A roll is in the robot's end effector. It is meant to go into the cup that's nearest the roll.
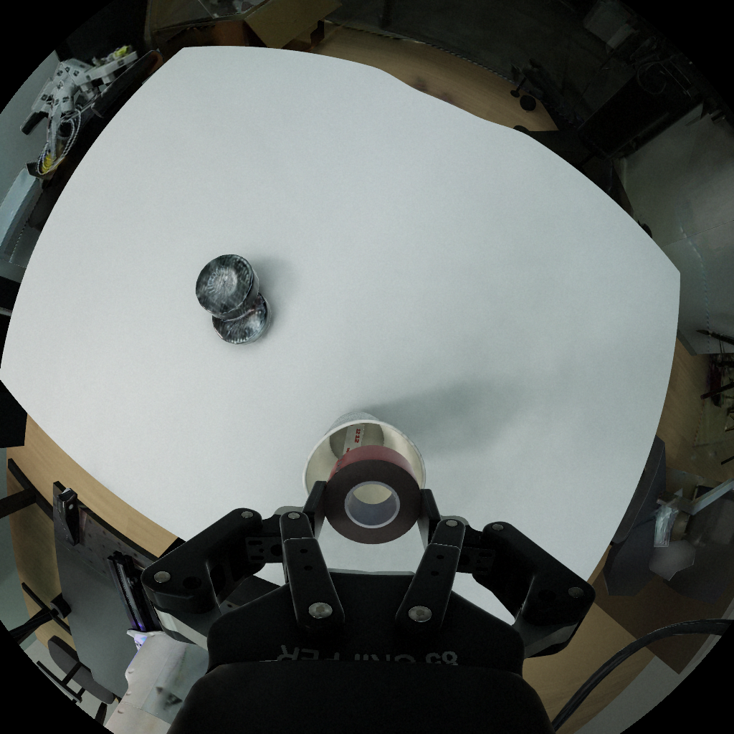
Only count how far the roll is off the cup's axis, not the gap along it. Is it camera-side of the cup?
Yes.

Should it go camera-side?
No.

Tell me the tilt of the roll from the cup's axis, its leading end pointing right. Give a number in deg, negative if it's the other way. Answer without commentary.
+7

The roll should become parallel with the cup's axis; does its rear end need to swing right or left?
Right

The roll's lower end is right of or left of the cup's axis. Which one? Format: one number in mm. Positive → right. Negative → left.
+4

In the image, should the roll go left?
Yes
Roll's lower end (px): (372, 485)
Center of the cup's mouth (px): (365, 480)
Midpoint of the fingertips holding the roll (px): (372, 500)
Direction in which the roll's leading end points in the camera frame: [0.02, -0.05, 1.00]
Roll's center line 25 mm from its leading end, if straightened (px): (376, 502)
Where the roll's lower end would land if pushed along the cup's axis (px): (367, 469)
